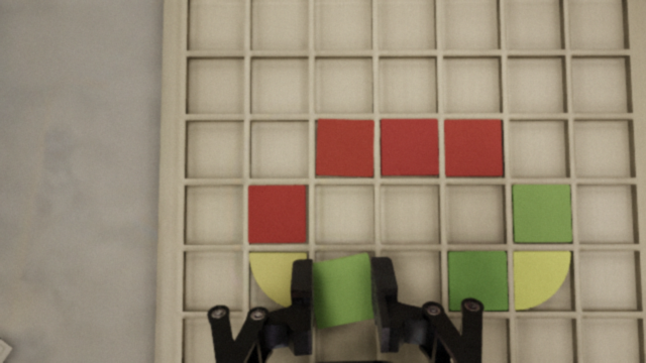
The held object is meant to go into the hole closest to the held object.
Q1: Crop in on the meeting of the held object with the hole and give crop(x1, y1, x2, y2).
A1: crop(260, 220, 390, 350)
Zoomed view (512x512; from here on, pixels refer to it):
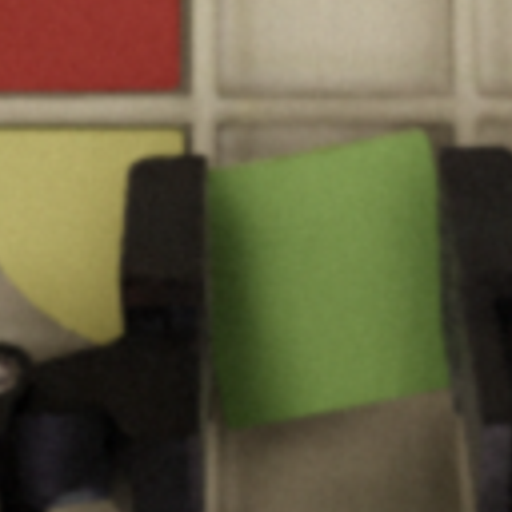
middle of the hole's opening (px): x=336, y=241
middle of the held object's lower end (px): x=326, y=273
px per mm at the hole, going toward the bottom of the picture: 9.0
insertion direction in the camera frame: [0.00, 0.06, 1.00]
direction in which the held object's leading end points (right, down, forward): [0.01, 0.04, 1.00]
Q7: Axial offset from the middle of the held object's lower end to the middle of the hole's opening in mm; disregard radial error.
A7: Hard to tell from nearly end-on: about 1 to 22 mm. A look from the side would settle it.
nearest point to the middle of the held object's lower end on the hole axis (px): x=343, y=265
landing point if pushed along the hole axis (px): x=320, y=249
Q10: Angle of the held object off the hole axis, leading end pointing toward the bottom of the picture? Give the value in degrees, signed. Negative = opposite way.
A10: -1
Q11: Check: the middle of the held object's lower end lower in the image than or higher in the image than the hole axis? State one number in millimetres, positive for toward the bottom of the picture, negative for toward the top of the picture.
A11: +0.9
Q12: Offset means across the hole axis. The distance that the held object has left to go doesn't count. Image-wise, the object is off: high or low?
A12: Low
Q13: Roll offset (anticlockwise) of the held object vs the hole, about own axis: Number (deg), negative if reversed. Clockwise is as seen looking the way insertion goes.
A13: +11
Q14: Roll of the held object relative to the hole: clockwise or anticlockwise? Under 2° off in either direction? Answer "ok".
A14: anticlockwise
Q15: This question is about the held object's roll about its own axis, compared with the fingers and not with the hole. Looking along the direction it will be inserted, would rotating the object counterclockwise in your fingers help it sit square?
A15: No
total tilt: 1°
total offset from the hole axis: 2.0 mm
